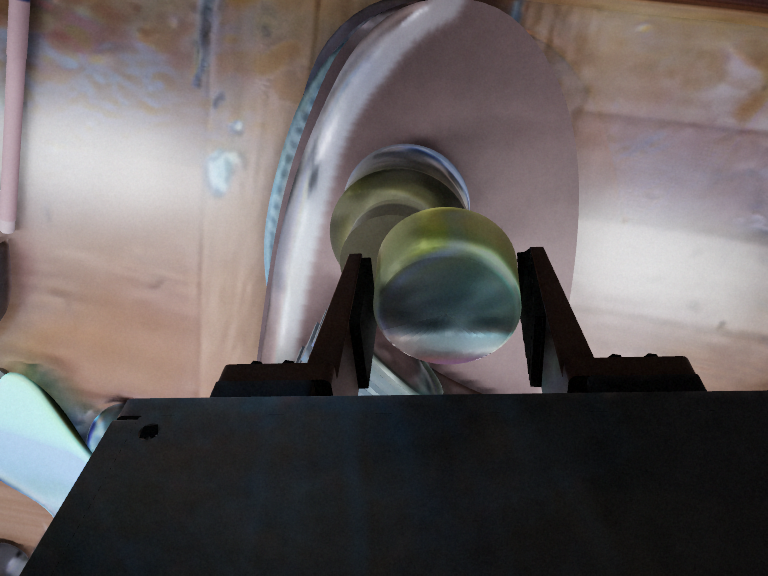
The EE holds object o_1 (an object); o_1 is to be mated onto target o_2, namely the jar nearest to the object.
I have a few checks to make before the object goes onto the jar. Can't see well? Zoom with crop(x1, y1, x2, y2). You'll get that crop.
crop(240, 80, 620, 460)
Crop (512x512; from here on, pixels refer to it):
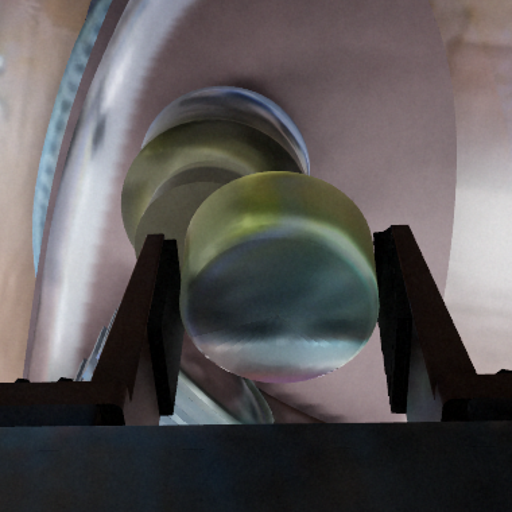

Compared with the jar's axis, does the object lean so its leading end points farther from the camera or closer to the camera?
closer

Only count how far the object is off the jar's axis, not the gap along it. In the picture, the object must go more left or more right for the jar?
More left

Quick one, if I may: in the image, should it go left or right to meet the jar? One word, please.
left

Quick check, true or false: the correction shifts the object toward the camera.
False

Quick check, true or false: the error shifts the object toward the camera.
True

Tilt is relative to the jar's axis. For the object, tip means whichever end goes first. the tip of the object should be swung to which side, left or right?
right

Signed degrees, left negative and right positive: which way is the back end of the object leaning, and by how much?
+2°

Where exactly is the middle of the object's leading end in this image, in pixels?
(278, 255)

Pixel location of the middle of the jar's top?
(206, 250)

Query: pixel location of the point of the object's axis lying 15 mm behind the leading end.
(278, 293)

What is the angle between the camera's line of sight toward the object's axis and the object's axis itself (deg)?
37

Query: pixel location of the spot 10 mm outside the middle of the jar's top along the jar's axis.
(203, 265)

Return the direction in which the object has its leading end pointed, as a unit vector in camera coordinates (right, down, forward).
[0.07, -0.62, 0.78]

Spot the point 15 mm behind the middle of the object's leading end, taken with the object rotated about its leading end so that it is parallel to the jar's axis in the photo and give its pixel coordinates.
(278, 280)

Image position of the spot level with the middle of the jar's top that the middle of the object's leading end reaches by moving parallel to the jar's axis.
(277, 241)
